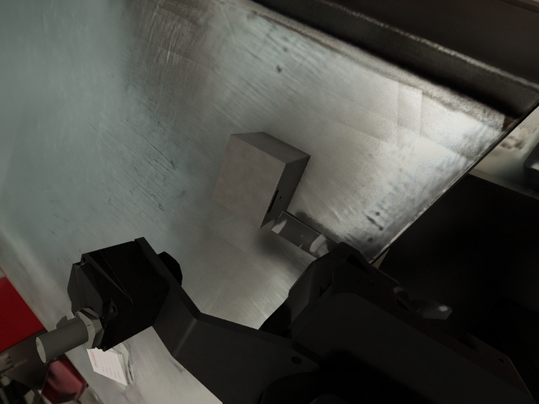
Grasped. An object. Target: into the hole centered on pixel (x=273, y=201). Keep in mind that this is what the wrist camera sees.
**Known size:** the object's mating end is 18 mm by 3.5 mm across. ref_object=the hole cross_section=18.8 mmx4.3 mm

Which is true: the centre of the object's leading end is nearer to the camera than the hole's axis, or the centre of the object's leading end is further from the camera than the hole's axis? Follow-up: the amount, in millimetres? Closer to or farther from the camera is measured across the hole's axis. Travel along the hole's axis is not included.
Unclear from this view: somewhere between 2 mm nearer and 8 mm further. I'd look again from closer, or from another side.
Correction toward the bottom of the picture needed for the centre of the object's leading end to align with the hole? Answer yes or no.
no
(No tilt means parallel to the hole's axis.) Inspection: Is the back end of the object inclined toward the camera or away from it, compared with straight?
The back end is inclined 15° away from the camera.
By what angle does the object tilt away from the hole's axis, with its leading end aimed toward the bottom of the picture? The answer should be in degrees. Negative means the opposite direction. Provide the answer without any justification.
-1
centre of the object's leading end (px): (276, 219)
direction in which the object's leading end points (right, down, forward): [-0.85, -0.53, 0.05]
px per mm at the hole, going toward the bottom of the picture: 1.5
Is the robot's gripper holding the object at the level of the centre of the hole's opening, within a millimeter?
no
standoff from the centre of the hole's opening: 8 mm
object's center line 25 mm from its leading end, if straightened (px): (308, 238)
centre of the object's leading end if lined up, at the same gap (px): (282, 207)
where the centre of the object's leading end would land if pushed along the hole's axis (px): (267, 213)
